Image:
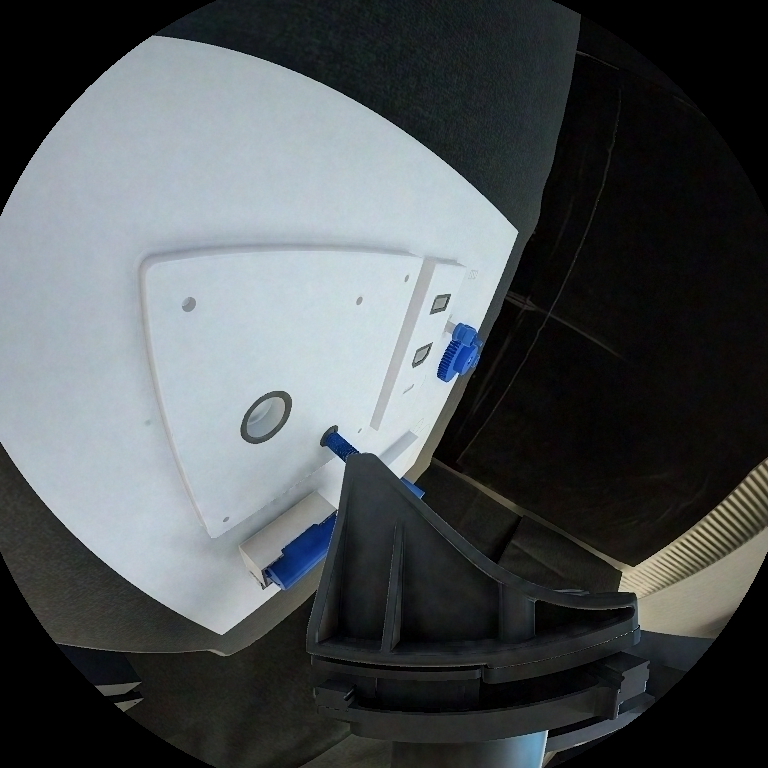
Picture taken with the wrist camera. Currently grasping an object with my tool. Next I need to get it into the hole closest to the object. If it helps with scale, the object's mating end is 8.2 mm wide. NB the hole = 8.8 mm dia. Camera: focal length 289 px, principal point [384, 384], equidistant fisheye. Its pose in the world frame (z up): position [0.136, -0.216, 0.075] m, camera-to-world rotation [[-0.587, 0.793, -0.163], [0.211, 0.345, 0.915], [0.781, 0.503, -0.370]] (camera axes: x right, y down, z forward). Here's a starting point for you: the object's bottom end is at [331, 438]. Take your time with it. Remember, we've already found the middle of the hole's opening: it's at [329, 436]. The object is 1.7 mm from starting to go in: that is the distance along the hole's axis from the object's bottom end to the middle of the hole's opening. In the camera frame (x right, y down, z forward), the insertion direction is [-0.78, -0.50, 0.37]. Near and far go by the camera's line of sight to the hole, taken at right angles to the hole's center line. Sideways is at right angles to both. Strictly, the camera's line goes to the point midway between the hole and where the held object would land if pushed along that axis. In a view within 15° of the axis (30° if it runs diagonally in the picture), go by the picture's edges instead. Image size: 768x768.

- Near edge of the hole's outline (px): [326, 433]
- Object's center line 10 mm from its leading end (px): [344, 450]
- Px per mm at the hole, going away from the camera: 0.9
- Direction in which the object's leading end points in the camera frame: [-0.71, -0.45, 0.54]
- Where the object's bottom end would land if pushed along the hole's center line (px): [328, 436]
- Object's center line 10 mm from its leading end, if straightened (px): [346, 450]
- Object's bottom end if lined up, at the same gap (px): [331, 438]

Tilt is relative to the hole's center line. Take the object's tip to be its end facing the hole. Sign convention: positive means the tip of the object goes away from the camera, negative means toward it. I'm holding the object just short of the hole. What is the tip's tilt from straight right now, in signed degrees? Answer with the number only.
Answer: 11

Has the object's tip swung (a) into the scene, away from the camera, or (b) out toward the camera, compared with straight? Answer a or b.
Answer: a

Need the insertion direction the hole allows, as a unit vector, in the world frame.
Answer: [0.00, 0.00, -1.00]

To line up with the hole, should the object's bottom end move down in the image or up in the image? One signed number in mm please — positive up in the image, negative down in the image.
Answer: 0.3

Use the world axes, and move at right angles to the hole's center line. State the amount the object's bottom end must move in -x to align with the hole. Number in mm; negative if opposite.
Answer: 0.3

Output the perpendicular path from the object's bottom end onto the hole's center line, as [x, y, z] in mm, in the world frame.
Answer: [-0.3, 0.0, 0.0]
